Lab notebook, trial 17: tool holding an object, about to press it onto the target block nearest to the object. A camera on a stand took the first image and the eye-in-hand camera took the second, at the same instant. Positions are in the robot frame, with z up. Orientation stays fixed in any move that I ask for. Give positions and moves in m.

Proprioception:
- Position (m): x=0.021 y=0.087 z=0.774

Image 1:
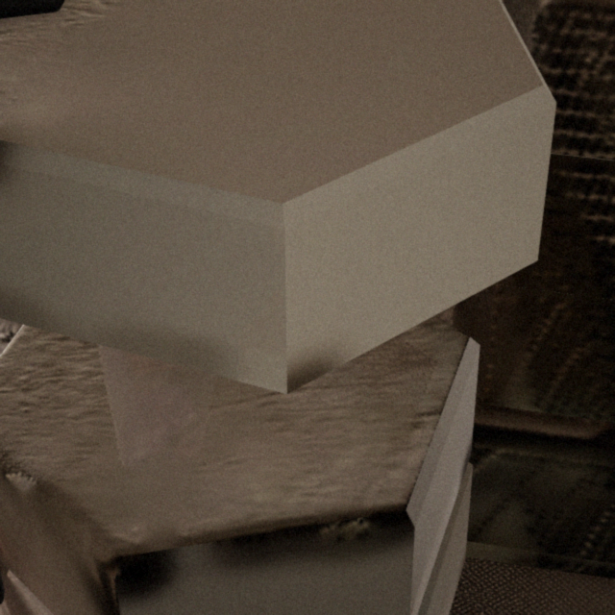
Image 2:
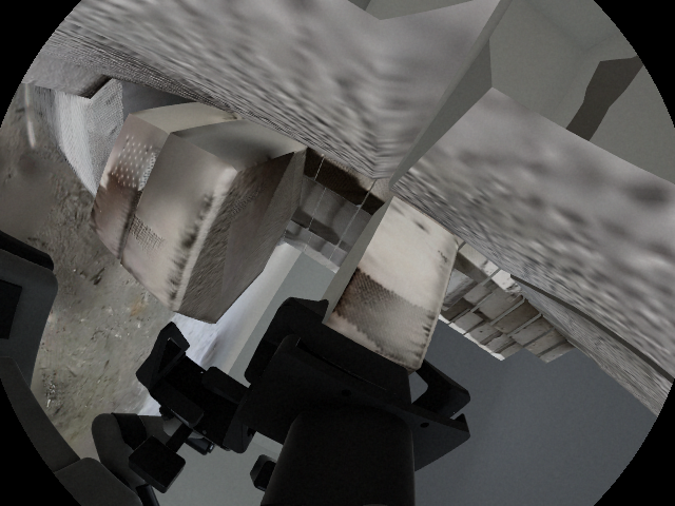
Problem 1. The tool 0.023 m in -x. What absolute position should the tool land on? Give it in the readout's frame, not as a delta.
x=-0.002 y=0.087 z=0.774
